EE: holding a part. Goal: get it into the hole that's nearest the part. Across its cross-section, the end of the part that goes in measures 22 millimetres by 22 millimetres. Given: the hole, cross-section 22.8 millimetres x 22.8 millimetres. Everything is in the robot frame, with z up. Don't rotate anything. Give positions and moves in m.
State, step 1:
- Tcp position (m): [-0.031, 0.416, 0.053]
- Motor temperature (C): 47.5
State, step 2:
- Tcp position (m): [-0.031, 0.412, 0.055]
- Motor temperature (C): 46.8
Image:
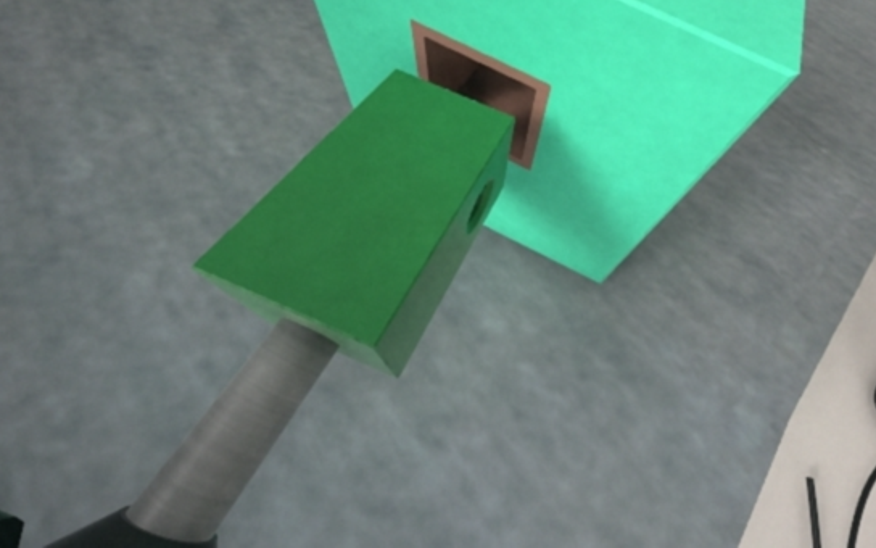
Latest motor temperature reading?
46.8 C
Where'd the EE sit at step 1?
[-0.031, 0.416, 0.053]
